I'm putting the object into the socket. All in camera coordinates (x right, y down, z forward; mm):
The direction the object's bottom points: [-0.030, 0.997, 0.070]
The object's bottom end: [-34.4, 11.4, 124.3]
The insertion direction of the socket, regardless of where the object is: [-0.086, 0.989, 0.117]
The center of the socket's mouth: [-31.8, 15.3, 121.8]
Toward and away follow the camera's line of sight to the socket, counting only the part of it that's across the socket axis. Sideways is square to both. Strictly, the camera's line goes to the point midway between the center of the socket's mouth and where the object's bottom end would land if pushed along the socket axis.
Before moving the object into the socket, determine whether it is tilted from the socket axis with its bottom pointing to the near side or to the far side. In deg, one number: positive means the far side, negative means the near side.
-3.4
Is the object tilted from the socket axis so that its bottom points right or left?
right
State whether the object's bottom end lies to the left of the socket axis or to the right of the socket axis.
left
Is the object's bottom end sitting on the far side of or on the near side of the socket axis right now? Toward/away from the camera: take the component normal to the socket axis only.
far side
